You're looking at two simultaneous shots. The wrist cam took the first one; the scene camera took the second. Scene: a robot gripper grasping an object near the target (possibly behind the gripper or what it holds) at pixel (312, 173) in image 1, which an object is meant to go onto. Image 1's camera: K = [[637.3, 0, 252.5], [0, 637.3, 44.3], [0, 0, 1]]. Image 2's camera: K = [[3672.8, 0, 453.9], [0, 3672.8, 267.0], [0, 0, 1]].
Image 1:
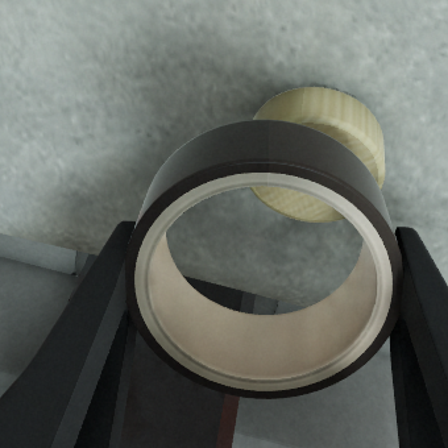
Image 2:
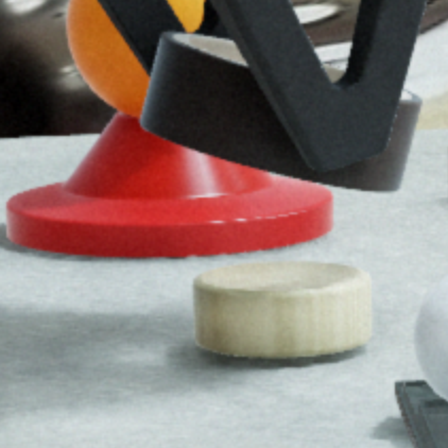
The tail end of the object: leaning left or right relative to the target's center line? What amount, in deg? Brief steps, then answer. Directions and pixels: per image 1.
Leading end at (264, 231)
10 mm back along its center line: (263, 263)
If it were straight, that would be at (257, 273)
The difference has a component of 4.6 px right
At about 5.44 px/mm, that's 4.6 / 5.44 = 0.8 mm
Its tail end leans asin(0.8 / 10) = 5° that way, so its leading end points left
=> Right, 5°

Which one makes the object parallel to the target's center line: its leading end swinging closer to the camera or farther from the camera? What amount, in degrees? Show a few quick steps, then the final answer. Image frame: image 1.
If it were straight, the object would be seen about 48° from end-on
It's seen about 33° from end-on
Its tail end leans 48 - 33 = 15° closer to the camera, so its leading end points farther from the camera
=> Closer, 15°

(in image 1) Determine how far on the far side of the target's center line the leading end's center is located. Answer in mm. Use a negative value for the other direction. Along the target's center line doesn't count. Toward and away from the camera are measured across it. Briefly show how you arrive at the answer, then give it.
Image 1: leading end at (264, 231), target at (312, 173)
Image 2: leading end at (269, 156), target at (281, 275)
Let g be the gap along the axis, d the offset away from image 1's camera, and s the offset to the right in image 1
s ≈ -8.6 mm
In image 1 it looks 12.2 mm out along the axis: 0.68 g + 0.73 d + 0.03 s = 12.2
In image 2 it looks 21.6 mm out along the axis: 0.98 g - 0.07 d - 0.16 s = 21.6
Solving: g = 20.5 mm, d = -2.0 mm
=> -2.0
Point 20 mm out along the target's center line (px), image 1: (306, 243)
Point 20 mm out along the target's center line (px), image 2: (279, 165)
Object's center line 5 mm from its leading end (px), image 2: (276, 129)
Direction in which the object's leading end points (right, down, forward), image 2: [-0.25, 0.96, 0.13]
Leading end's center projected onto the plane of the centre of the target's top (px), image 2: (272, 267)
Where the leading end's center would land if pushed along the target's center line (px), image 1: (275, 162)
